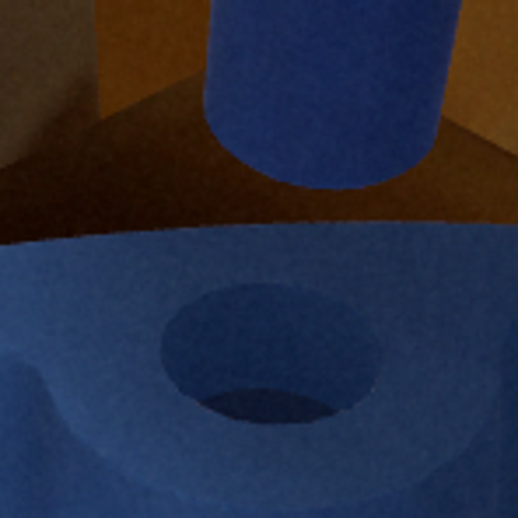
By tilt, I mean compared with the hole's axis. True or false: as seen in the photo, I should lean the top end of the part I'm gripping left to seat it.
True

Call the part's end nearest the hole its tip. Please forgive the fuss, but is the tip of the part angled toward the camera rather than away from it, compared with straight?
No

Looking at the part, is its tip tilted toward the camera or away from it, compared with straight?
away

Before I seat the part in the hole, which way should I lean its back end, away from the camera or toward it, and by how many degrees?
Away from the camera, by 3 degrees.

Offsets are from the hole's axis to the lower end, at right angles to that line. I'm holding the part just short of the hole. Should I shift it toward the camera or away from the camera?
I should shift it toward the camera.

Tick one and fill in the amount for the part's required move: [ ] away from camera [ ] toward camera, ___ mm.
Toward camera, 1 mm

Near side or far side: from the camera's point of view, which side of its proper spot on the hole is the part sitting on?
Far side

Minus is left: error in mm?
3 mm
